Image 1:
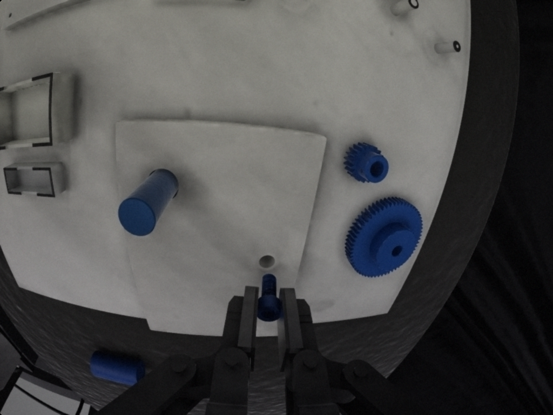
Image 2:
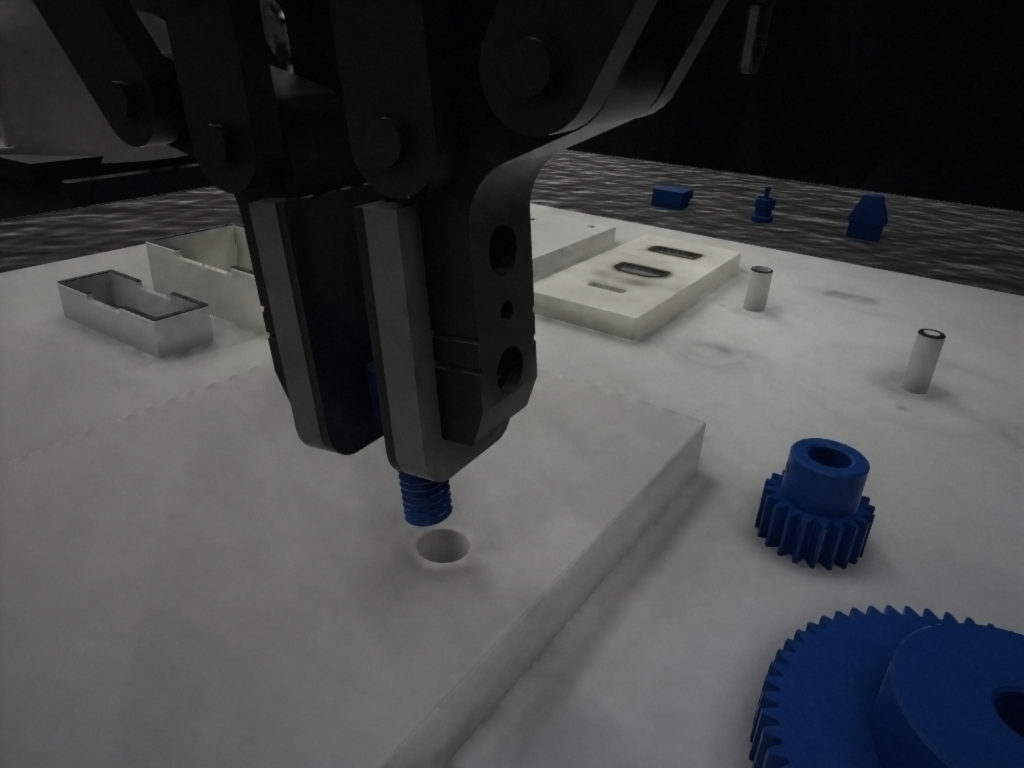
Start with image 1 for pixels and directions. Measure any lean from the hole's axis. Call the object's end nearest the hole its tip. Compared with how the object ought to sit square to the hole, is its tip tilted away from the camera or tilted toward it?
Away from the camera
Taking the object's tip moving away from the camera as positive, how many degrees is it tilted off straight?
2°
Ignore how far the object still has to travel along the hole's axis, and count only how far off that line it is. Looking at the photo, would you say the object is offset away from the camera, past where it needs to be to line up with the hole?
Yes
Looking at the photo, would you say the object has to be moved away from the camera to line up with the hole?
No
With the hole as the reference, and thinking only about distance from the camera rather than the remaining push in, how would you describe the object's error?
Further from the camera than the target
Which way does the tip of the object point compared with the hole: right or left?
Right
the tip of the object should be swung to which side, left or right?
left
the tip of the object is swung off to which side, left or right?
right
